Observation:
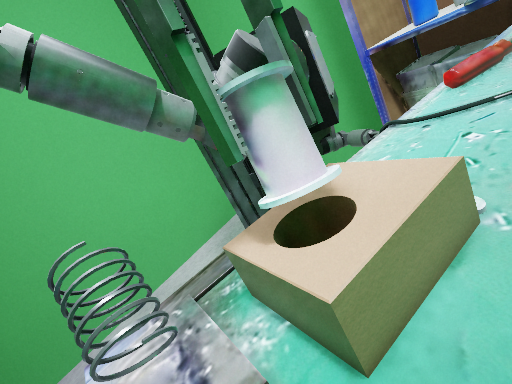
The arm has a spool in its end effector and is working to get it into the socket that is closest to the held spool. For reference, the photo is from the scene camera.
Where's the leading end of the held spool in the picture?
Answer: [299, 188]
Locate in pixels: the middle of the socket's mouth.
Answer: [312, 219]
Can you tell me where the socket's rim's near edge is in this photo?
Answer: [323, 241]
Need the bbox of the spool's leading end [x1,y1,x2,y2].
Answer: [260, 169, 341, 208]
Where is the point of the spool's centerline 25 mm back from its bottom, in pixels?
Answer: [277, 141]
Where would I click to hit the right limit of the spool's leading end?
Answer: [340, 169]
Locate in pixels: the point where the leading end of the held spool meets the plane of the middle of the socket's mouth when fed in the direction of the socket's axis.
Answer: [314, 218]
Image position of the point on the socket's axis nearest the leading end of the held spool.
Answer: [298, 189]
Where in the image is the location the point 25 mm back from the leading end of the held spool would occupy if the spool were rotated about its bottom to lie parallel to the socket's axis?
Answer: [277, 141]
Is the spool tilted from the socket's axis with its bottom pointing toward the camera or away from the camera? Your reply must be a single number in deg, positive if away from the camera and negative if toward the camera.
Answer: -13
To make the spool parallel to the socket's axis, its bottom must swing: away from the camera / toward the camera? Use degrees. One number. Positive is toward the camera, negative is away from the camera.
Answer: -13
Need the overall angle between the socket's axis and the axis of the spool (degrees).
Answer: 13
